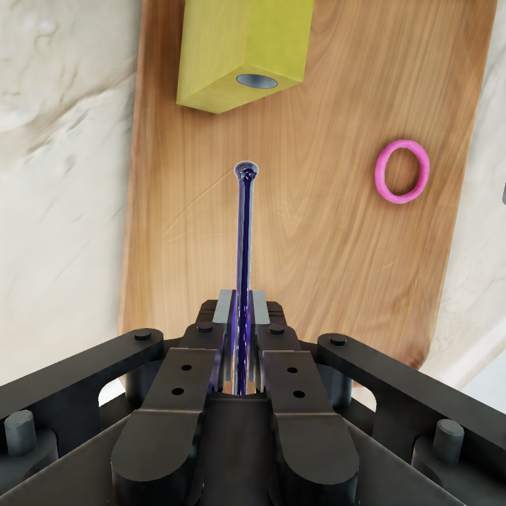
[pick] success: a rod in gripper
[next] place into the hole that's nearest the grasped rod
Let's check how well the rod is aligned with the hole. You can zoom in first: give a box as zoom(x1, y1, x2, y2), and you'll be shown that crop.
zoom(140, 50, 370, 280)
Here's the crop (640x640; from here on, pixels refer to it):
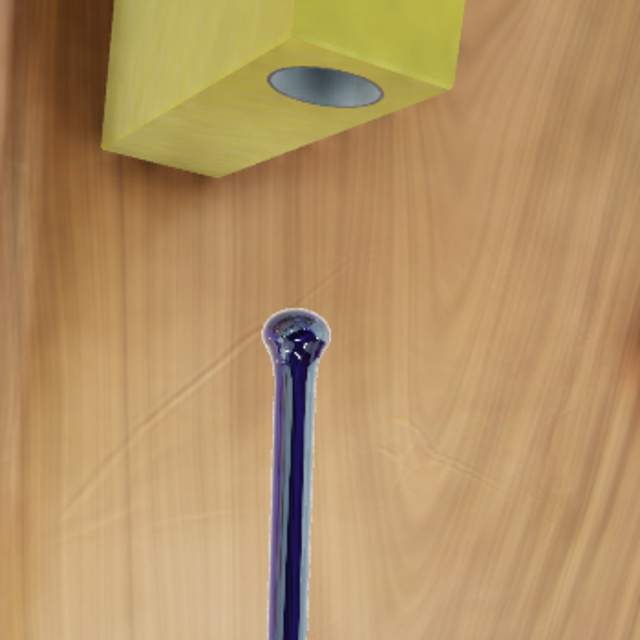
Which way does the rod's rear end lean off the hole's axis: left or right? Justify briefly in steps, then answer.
Leading end at (297, 308)
30 mm back along its center line: (291, 512)
If it were straight, that would be at (273, 510)
The difference has a component of 18.1 px right
At about 6.59 px/mm, that's 18.1 / 6.59 = 2.7 mm
Its rear end leans asin(2.7 / 30) = 5° that way, so its leading end points left
Answer: right
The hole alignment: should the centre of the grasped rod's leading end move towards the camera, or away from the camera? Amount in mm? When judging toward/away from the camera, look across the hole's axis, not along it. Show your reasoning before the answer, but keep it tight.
Leading end at (297, 308), hole at (325, 88)
Gap along the axis ≈ 28.3 mm
Pushed straight in, it lands at (321, 106)
Its miss has a component of 19.3 px away from the camera
Scale that way ≈ 2.26 px/mm
Offset = 19.3 / 2.26 = 8.5 mm
Answer: 8.5 mm towards
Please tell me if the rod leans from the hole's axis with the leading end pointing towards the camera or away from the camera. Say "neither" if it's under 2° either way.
neither
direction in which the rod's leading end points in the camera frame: [0.03, -0.99, -0.14]
